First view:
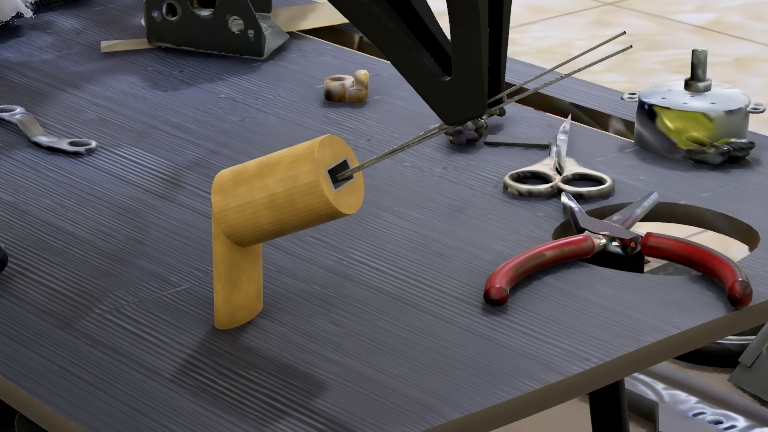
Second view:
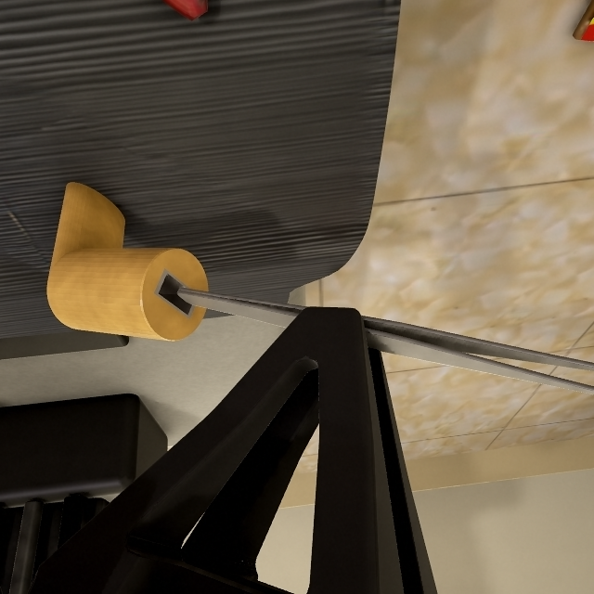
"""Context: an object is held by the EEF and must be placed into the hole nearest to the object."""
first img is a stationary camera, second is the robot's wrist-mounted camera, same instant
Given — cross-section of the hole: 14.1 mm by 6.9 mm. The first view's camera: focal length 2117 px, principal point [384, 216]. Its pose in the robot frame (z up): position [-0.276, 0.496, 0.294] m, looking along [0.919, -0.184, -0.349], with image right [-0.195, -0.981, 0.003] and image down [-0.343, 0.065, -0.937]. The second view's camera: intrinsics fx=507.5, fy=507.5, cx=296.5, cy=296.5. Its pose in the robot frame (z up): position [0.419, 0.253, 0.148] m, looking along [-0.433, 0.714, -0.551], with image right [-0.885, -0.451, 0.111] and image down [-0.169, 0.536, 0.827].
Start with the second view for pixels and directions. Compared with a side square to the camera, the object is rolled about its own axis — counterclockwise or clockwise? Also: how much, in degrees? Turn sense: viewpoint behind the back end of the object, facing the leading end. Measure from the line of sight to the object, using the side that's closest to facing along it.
Clockwise, 22 degrees
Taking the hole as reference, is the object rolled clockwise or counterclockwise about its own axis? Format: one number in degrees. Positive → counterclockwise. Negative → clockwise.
-2
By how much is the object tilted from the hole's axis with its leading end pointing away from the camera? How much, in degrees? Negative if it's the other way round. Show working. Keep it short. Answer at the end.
If it were straight, the object would be seen about 46° from end-on
It's seen about 43° from end-on
Its back end leans 46 - 43 = 3° closer to the camera, so its leading end points farther from the camera
So: 3
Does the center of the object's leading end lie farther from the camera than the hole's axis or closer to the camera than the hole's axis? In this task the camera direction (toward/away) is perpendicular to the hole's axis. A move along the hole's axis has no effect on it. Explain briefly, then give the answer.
The second view: leading end at [182, 295], hole at [177, 294]
The first view: leading end at [340, 176], hole at [340, 174]
Let g be the gap along the axis, d the offset away from the second view's camera, and s the offset downward in the second view
s ≈ 0.2 mm
In the second view it looks 1.5 mm out along the axis: 0.71 g + 0.7 d = 1.5
In the first view it looks -0.2 mm out along the axis: 0.86 g - 0.43 d - 0.28 s = -0.2
Solving: g = 0.6 mm, d = 1.5 mm
So: Farther
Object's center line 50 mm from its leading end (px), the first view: [459, 119]
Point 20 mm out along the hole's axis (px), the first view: [389, 158]
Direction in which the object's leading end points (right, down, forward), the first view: [-0.78, 0.36, 0.51]
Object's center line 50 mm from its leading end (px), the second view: [321, 323]
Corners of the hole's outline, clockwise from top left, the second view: [167, 273], [195, 295], [187, 315], [158, 293]
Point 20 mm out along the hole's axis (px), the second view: [229, 297]
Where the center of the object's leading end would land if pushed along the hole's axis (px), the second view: [181, 295]
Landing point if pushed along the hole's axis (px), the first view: [339, 177]
